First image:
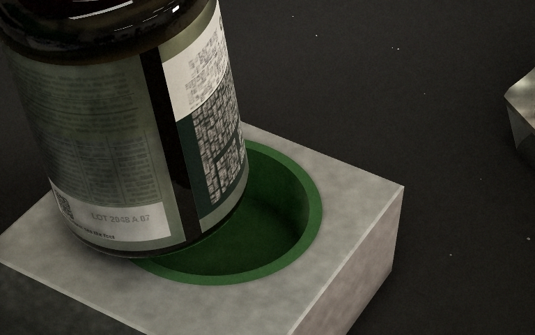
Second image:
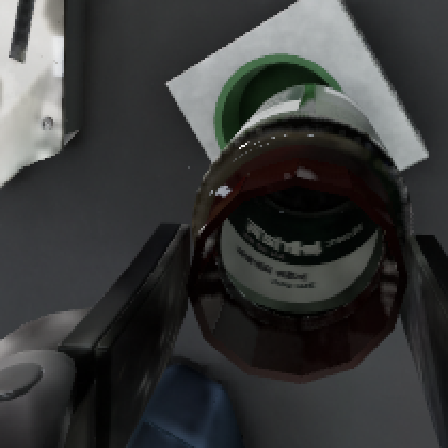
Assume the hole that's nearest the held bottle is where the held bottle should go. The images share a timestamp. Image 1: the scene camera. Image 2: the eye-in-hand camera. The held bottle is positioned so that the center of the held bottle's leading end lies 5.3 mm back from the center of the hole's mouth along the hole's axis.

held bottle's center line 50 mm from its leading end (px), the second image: [307, 181]

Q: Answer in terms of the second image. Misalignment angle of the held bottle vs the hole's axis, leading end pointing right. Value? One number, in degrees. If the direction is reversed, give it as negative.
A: -10

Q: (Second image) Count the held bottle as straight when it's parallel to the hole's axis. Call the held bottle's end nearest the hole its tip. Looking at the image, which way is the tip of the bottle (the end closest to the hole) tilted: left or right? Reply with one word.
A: left
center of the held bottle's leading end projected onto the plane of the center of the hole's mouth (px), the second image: [312, 143]
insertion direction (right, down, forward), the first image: [-0.04, 0.76, 0.65]
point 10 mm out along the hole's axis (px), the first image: [212, 182]
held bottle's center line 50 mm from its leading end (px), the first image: [125, 76]
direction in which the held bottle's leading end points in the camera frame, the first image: [0.12, 0.71, 0.69]
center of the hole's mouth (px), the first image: [212, 205]
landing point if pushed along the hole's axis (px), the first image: [156, 203]
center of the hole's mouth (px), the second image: [281, 125]
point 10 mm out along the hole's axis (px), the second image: [276, 128]

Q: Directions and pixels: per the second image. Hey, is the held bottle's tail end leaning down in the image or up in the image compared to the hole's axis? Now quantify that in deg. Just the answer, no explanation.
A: down, 1°

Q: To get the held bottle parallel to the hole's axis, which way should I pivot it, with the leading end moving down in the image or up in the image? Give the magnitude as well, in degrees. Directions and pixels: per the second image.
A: down, 1°
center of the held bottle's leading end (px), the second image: [310, 146]

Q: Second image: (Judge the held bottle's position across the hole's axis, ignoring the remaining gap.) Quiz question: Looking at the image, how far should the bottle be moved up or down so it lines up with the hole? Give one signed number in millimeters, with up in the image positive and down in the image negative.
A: +9.3 mm
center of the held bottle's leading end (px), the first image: [155, 191]
